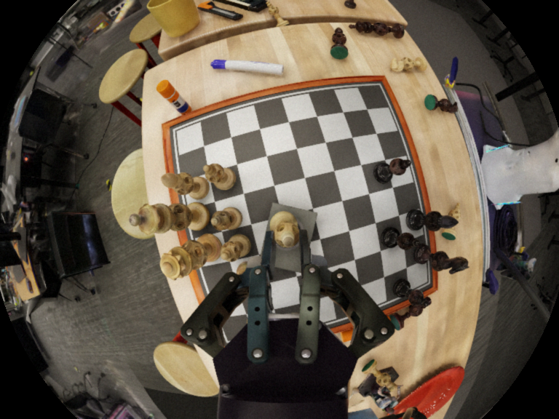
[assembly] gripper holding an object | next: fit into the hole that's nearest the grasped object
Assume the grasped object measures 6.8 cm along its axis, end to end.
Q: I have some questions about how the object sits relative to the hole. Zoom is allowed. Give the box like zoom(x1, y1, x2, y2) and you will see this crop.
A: zoom(240, 160, 340, 260)
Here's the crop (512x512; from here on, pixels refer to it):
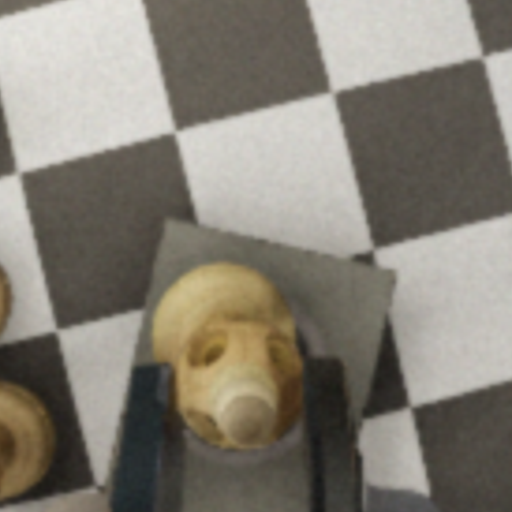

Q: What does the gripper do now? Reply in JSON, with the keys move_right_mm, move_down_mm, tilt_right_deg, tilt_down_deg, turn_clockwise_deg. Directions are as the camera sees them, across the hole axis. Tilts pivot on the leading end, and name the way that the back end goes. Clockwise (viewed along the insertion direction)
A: {"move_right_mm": 3.8, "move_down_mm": 9.6, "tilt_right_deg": -4, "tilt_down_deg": -8, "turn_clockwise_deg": 0}
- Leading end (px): [221, 332]
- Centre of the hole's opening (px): [240, 376]
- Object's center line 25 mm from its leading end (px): [231, 359]
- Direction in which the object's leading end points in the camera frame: [-0.05, -0.12, 0.99]
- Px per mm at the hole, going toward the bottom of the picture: 4.8

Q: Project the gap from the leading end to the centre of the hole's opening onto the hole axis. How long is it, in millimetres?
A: Unclear from nearly end-on: about 0 to 19 mm. A side view would help.
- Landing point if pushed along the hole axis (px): [221, 330]
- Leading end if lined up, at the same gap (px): [240, 379]
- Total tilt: 9°
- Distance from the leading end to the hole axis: 10 mm
